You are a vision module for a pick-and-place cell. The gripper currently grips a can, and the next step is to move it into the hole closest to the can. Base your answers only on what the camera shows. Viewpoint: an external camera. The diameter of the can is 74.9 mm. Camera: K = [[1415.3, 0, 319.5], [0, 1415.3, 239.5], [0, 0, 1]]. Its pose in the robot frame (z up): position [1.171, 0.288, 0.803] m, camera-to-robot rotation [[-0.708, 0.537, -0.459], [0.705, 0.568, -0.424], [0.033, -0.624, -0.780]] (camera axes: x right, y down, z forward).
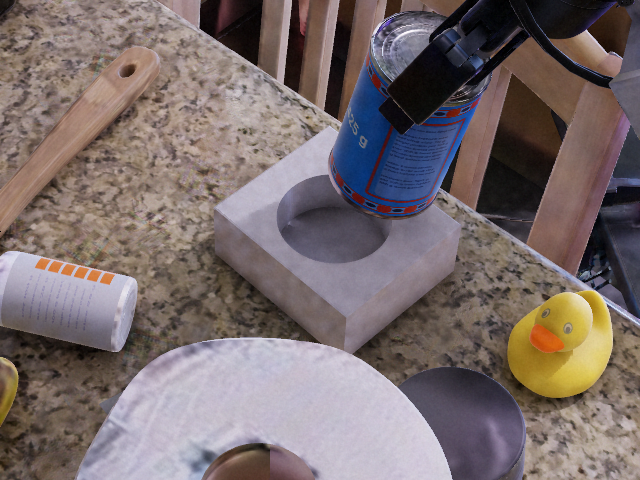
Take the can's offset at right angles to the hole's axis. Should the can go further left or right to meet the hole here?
left
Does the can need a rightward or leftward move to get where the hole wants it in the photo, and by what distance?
Leftward, 29.8 mm
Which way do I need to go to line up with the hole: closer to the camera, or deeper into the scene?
Closer to the camera.
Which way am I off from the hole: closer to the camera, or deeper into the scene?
Deeper into the scene.
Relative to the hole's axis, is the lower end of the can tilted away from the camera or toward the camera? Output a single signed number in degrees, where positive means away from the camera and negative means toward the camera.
0
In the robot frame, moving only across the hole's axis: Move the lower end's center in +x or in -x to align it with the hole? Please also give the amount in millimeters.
+x, 30.7 mm
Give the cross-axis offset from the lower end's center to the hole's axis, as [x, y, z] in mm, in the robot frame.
[30.7, -13.0, 0.0]
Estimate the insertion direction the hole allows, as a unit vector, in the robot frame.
[0.00, 0.00, -1.00]
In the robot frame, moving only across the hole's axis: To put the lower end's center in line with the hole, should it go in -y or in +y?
-y
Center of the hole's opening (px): [334, 217]
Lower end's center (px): [383, 174]
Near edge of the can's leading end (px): [380, 218]
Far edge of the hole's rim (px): [338, 174]
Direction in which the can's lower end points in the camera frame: [-0.22, 0.59, 0.78]
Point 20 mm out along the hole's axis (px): [335, 198]
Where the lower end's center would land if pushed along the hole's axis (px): [380, 204]
